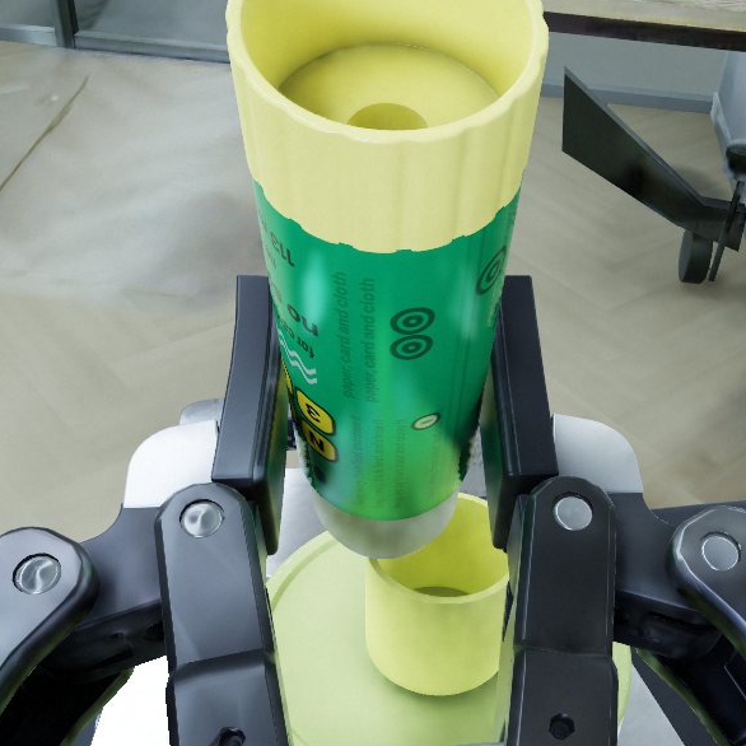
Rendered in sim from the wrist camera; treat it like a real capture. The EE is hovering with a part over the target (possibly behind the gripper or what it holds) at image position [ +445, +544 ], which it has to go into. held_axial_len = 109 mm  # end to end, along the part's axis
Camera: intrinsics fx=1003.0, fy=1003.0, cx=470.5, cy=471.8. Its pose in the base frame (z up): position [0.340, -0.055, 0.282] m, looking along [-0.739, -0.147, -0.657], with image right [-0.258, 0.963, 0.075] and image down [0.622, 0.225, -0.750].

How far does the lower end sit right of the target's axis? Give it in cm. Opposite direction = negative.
-1.19

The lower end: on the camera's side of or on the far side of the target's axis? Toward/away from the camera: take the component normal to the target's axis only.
far side

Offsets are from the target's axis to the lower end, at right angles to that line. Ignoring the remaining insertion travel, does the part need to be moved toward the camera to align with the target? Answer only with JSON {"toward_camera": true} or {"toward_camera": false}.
{"toward_camera": true}

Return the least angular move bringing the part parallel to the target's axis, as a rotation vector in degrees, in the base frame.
[7, -22, 0]

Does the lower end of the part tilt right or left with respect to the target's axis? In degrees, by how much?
0.5 degrees left

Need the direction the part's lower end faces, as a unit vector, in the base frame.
[-0.37, -0.11, -0.92]

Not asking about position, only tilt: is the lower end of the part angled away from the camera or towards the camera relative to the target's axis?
away

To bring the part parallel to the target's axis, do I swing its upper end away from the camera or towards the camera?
away

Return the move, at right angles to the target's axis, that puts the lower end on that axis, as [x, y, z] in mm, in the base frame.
[0.0, 12.3, 0.0]
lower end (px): (385, 499)
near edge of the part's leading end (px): (381, 560)
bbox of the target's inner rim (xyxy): [373, 495, 516, 597]
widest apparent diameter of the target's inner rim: 143 px
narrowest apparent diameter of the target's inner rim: 100 px
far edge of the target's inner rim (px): (446, 495)
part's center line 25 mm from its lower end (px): (386, 439)
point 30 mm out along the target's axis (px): (454, 423)
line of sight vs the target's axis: 44.7 degrees
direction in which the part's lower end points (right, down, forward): [-0.08, 0.43, 0.90]
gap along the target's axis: 0.79 cm
